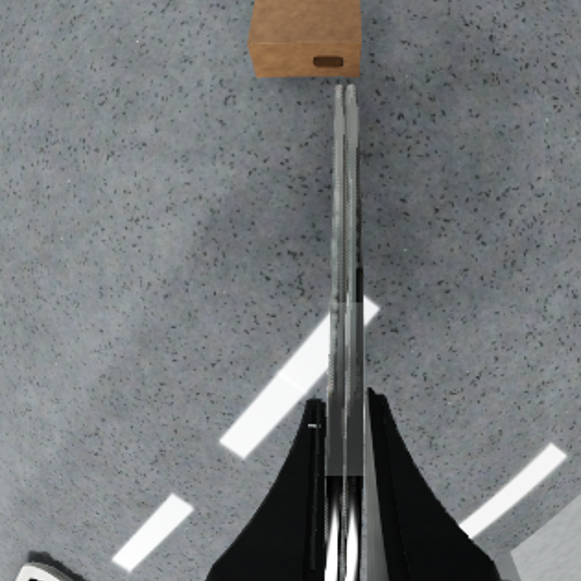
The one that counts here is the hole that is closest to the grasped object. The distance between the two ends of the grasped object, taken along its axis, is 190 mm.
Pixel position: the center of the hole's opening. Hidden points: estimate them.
[328, 61]
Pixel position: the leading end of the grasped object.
[346, 86]
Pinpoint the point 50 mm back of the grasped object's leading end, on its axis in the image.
[347, 219]
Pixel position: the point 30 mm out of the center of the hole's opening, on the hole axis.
[326, 126]
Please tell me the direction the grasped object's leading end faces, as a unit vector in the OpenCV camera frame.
[0.01, -1.00, 0.08]
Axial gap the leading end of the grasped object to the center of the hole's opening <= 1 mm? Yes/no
no
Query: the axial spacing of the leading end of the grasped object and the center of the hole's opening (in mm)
12 mm
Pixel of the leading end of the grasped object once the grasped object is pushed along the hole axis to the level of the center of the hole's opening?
[346, 61]
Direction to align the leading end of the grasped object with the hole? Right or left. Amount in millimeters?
left, 7 mm
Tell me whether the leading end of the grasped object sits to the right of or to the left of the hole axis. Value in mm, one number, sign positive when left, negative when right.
-7
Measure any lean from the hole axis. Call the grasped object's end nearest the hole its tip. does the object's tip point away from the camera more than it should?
no
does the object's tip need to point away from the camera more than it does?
yes
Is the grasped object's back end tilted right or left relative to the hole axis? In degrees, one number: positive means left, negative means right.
-1
